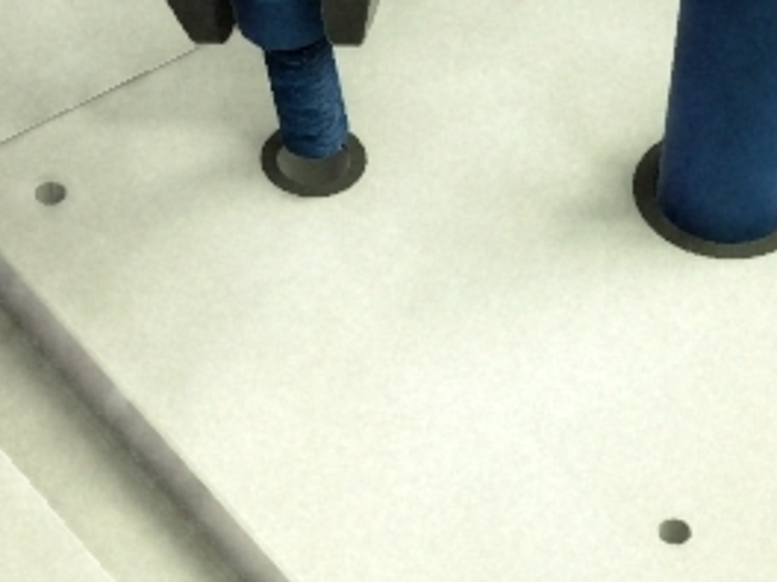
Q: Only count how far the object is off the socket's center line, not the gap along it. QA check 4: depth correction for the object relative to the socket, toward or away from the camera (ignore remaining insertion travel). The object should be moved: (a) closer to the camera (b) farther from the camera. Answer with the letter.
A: a

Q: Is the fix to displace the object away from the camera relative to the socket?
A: No

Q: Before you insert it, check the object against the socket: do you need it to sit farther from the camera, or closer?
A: Closer

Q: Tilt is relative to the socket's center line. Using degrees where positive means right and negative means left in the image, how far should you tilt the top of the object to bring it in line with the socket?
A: 10°

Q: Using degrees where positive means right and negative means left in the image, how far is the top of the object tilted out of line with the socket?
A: -10°
